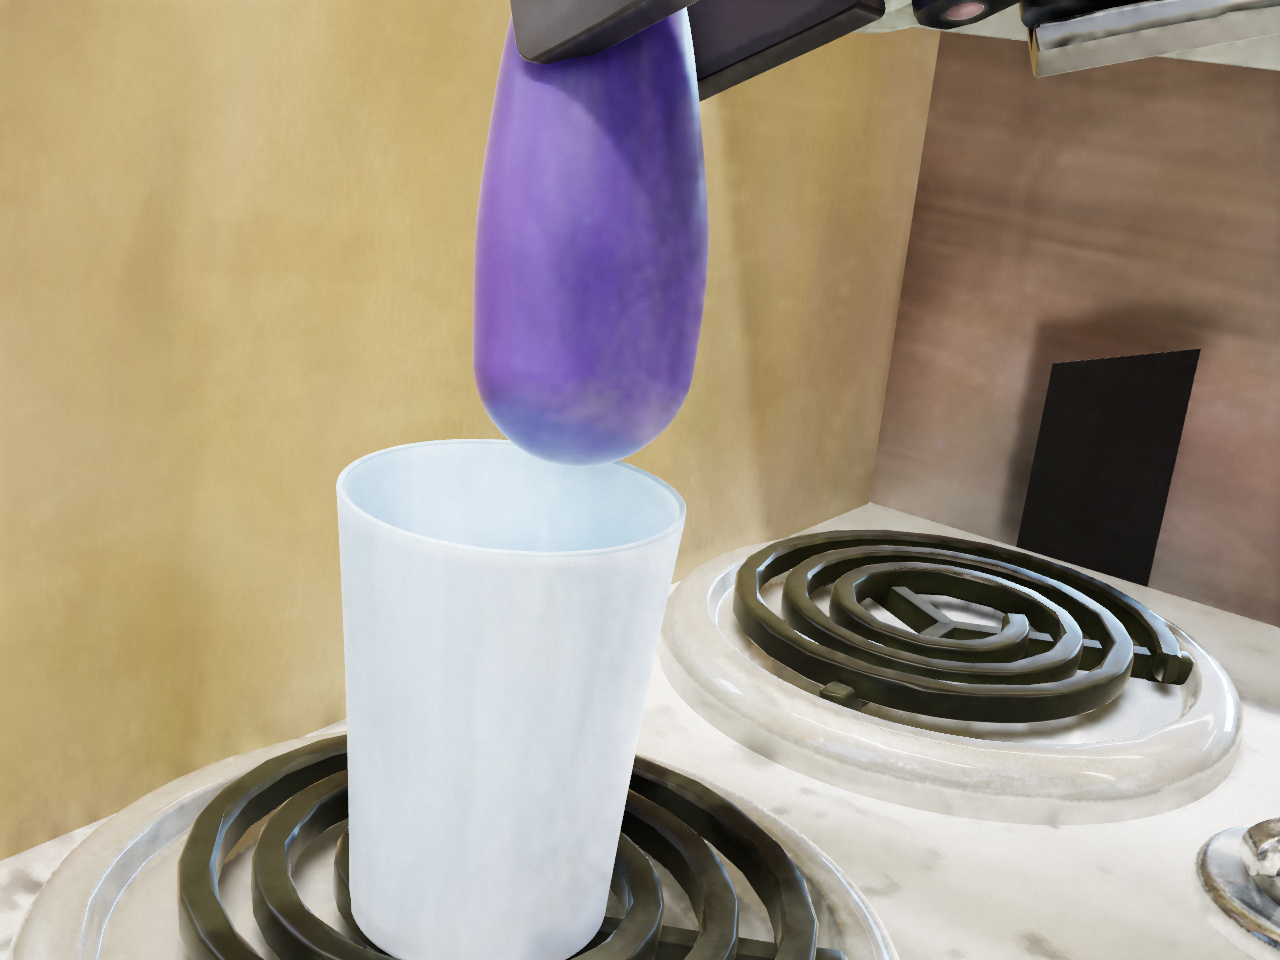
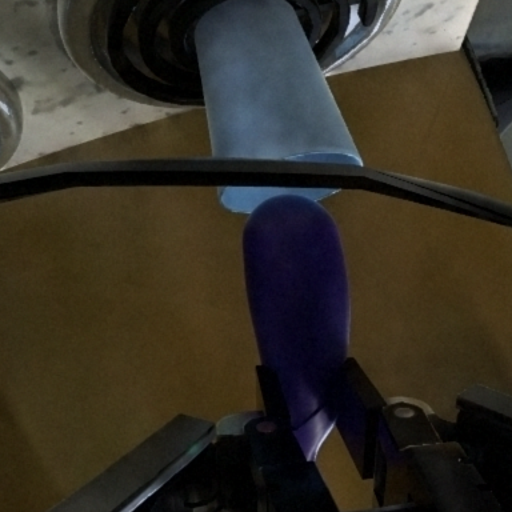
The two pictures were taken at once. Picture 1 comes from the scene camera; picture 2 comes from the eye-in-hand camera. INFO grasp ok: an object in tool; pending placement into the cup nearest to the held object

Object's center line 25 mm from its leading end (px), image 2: [294, 274]
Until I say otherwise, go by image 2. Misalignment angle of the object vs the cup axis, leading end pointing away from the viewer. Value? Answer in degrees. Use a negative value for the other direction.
-9
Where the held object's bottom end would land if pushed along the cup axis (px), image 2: [279, 179]
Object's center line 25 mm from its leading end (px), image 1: [584, 283]
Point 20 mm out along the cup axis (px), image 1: [525, 351]
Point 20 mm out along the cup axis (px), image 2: [307, 243]
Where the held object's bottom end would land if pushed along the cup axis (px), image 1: [574, 501]
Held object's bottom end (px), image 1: [577, 466]
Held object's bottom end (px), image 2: [283, 194]
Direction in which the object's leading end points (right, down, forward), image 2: [-0.12, -0.99, 0.03]
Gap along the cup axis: 0.5 cm
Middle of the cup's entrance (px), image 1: [514, 491]
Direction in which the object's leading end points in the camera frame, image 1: [-0.04, 0.99, 0.11]
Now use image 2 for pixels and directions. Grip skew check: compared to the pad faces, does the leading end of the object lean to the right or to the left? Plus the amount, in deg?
4° left
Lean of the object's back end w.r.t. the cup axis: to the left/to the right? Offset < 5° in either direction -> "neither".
Left
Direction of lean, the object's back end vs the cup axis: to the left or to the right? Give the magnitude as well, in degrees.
7° left
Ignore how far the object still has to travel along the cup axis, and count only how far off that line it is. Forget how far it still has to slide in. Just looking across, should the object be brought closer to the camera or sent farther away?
farther away
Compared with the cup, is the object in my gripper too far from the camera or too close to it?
It's too close to the camera.
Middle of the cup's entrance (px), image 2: [291, 185]
